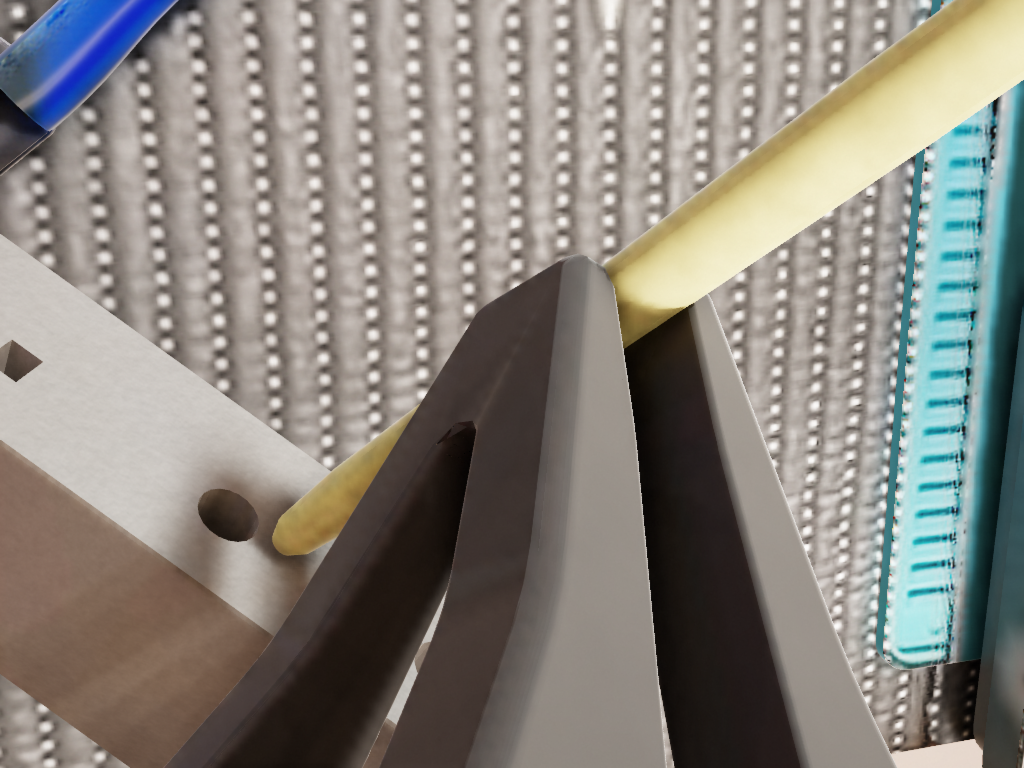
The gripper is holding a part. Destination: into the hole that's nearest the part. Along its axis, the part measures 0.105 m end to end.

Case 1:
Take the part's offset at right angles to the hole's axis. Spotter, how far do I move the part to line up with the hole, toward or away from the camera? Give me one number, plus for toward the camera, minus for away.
-1 mm

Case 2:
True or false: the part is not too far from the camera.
True

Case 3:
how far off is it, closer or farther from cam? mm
closer, 1 mm

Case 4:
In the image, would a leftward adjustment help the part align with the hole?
Yes

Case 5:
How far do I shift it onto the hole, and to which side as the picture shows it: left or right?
7 mm to the left

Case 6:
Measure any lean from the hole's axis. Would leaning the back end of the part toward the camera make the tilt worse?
Yes

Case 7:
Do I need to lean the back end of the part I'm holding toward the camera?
No.

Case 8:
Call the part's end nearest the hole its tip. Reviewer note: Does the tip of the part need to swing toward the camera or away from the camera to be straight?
The tip needs to swing 7° toward the camera.

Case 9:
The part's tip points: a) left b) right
a
